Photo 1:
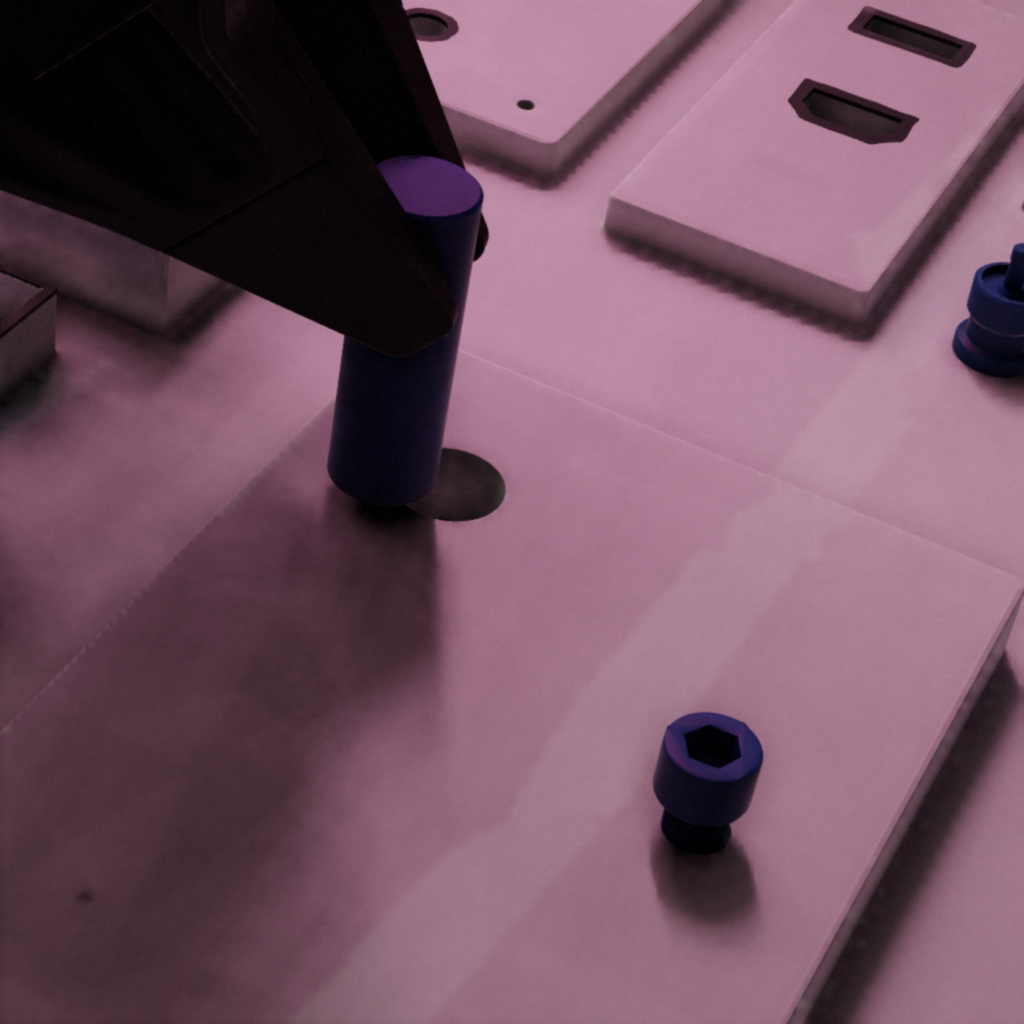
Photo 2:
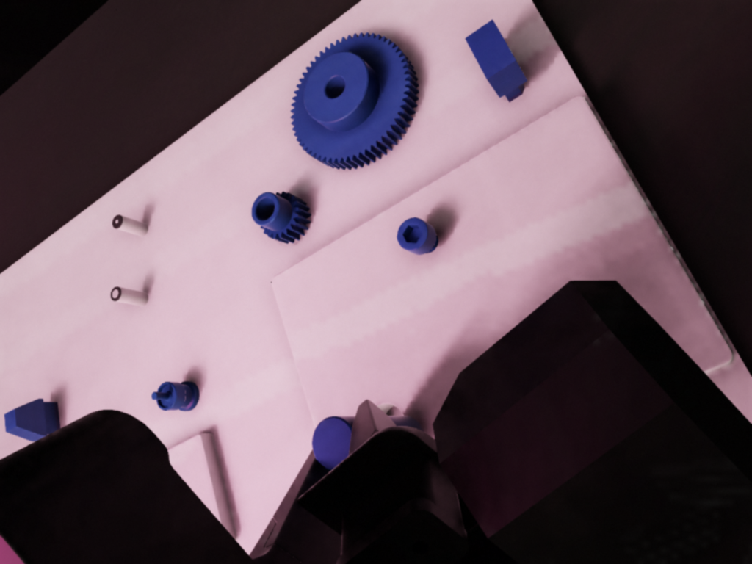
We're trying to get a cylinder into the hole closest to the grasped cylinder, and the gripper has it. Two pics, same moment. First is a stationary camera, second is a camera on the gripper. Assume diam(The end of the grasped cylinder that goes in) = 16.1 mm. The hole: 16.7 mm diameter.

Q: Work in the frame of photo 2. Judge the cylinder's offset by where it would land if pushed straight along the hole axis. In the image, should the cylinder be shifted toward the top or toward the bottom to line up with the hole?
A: Toward the top
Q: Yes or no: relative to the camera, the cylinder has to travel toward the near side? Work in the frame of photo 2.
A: No
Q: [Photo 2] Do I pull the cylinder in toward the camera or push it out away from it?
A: Push it out away from the camera, 9.7 mm.
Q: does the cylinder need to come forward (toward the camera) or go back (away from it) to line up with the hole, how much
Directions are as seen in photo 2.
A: back, 9.7 mm
